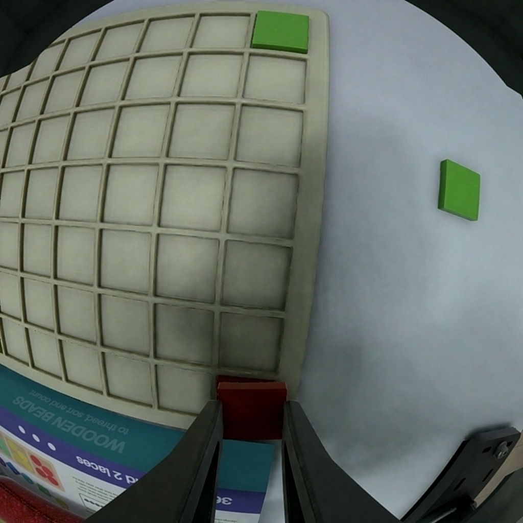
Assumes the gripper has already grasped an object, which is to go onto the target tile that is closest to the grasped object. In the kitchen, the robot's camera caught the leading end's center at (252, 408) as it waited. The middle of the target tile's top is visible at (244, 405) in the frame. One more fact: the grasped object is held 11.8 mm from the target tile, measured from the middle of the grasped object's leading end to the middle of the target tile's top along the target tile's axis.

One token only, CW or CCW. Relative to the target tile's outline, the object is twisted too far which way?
CCW
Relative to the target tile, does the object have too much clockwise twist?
No.
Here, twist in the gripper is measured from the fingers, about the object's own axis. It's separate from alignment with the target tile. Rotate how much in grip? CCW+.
-2°
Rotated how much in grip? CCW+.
+2°
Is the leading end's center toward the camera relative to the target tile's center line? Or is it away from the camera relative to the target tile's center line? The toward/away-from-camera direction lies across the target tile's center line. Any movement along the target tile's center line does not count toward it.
Toward
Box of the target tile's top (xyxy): [215, 379, 275, 427]
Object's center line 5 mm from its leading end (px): (252, 416)
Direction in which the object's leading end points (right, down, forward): [-0.02, -0.06, 1.00]
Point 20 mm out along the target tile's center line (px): (241, 434)
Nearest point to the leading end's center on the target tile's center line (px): (243, 421)
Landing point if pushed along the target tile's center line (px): (253, 393)
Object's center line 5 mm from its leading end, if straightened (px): (252, 416)
